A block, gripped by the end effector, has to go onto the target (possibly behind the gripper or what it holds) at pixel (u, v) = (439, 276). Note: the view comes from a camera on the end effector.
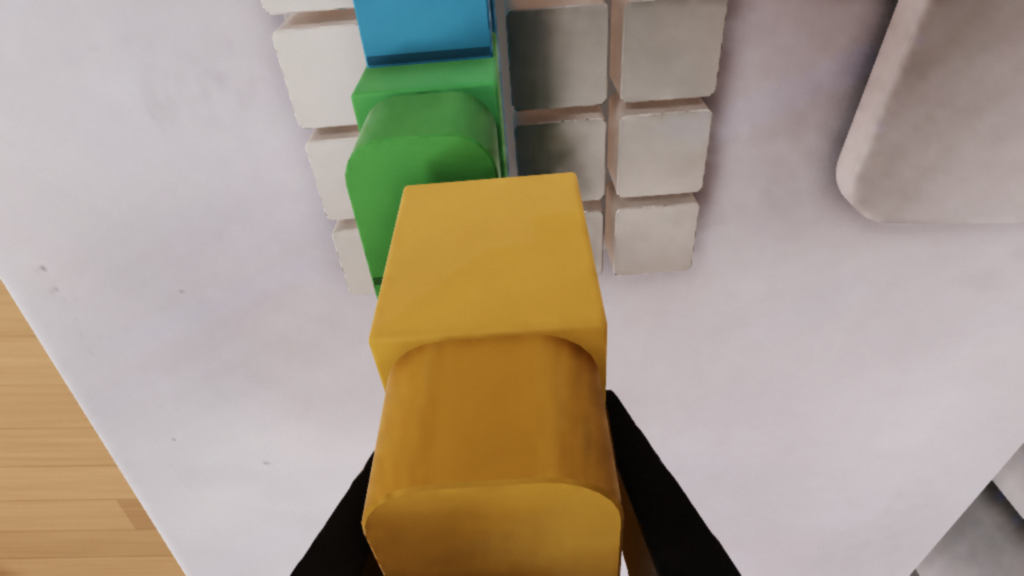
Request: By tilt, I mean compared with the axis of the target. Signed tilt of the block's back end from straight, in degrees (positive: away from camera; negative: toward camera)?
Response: +2°
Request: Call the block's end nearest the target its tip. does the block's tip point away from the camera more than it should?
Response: no
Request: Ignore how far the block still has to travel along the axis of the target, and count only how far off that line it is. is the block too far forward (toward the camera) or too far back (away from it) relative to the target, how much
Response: too far back, 5 mm
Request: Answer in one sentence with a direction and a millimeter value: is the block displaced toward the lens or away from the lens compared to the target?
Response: It is displaced 5 mm away from the lens.
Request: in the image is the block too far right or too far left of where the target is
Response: too far right
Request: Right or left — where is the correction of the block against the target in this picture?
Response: Left
